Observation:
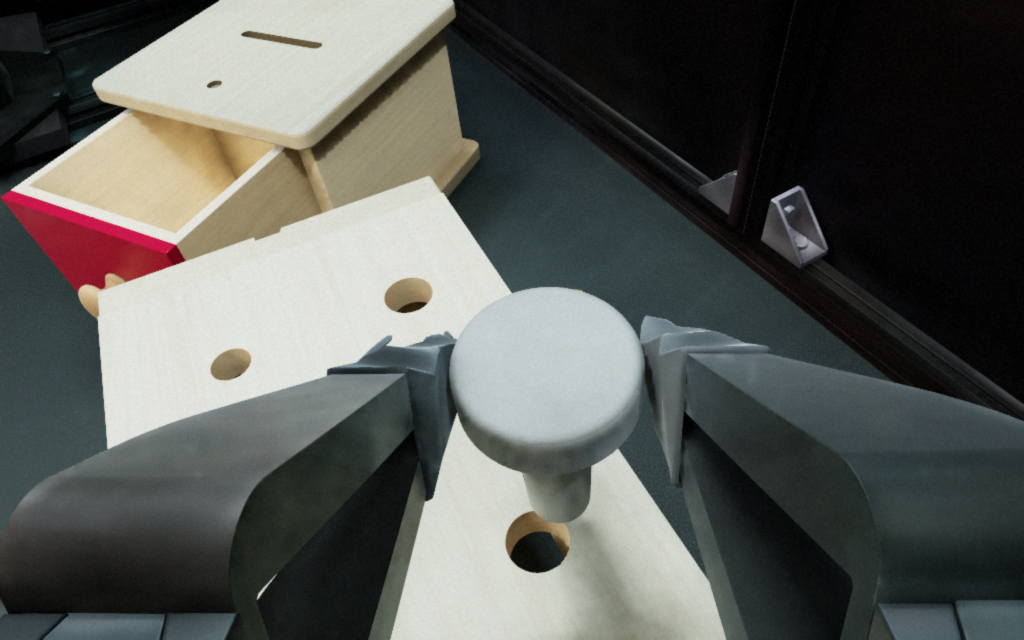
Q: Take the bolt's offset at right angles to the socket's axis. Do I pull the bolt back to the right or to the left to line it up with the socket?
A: left

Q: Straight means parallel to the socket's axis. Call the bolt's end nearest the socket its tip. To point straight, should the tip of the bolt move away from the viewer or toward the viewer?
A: toward

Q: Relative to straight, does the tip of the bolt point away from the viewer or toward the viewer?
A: away

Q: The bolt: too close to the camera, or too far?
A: Too far

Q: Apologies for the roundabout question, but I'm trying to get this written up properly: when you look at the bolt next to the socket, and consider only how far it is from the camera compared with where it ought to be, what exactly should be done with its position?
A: Move it closer to the camera
